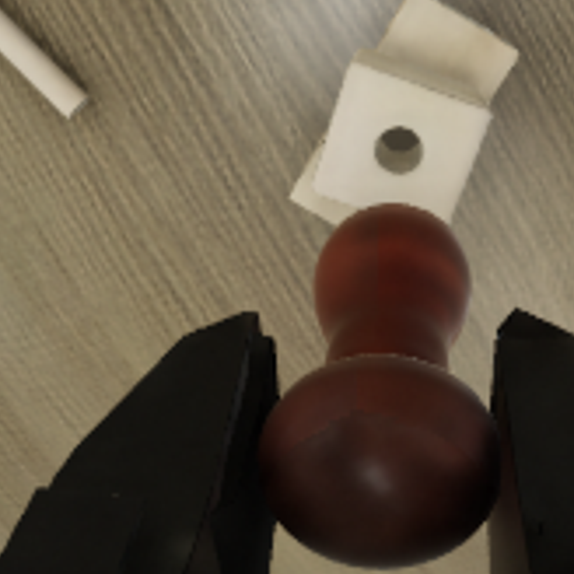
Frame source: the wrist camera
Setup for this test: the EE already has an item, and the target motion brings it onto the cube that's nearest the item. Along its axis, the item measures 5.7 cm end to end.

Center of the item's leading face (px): (393, 267)
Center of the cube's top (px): (398, 152)
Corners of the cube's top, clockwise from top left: (350, 60), (495, 112), (444, 239), (305, 191)
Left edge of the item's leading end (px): (321, 262)
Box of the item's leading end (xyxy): [321, 200, 466, 327]
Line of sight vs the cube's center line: 14 degrees

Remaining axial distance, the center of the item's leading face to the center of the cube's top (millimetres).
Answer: Unclear from nearly end-on: roughly 30 to 46 mm. A look from the side would settle it.
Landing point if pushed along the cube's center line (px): (397, 203)
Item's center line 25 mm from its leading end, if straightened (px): (388, 338)

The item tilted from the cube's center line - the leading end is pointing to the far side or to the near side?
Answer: Near side

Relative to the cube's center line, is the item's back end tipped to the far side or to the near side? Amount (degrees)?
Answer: 6 degrees to the far side

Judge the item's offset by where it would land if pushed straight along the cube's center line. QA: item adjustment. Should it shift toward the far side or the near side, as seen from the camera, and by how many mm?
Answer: Near side, 10.9 mm

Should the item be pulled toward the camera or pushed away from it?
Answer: pulled
